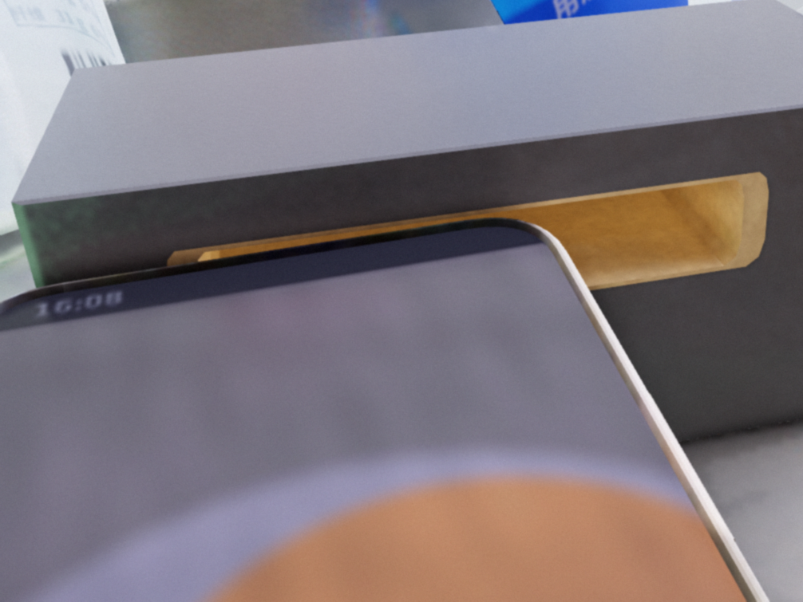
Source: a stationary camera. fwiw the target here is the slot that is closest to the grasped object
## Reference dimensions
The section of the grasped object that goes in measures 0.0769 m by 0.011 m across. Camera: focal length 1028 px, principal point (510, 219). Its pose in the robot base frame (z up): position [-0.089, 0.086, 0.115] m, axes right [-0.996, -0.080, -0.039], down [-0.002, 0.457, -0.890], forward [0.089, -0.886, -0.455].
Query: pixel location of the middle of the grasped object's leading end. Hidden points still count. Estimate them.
(277, 275)
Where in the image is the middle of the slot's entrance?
(485, 259)
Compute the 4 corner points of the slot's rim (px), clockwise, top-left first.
(192, 253), (745, 178), (739, 263), (211, 344)
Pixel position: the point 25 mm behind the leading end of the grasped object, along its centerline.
(293, 392)
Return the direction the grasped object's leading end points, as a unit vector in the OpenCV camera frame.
[-0.26, -0.51, 0.82]
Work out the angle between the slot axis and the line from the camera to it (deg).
31
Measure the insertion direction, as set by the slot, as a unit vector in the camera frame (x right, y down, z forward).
[-0.22, -0.44, 0.87]
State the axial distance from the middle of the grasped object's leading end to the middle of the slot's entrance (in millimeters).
2.4
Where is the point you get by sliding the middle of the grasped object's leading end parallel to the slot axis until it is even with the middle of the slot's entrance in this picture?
(277, 267)
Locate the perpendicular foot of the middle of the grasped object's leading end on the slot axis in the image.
(488, 266)
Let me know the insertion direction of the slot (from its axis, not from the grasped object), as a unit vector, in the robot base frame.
[0.30, -0.95, 0.00]
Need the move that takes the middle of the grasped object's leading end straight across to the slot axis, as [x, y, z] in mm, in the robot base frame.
[-28.2, -8.9, -3.4]
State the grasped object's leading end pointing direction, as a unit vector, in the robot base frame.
[0.33, -0.94, 0.09]
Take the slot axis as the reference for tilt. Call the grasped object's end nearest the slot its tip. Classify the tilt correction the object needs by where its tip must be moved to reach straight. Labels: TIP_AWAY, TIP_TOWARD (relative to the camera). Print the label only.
TIP_AWAY
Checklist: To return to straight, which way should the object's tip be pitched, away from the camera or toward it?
The tip should be pitched 5° away from the camera.
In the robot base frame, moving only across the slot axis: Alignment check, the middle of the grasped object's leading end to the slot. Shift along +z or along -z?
-z
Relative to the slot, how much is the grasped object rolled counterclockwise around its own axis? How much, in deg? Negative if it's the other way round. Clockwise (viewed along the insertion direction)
0
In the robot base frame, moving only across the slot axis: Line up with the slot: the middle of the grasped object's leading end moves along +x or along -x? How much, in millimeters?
28.2 mm -x
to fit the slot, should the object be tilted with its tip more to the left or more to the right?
right
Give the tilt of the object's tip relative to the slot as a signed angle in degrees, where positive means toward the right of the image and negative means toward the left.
-2°
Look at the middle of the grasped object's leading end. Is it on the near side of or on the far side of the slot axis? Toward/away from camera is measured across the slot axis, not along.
Near side
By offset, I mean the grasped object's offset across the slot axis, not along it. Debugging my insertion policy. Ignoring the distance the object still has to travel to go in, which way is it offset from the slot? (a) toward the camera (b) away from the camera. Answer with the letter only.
a
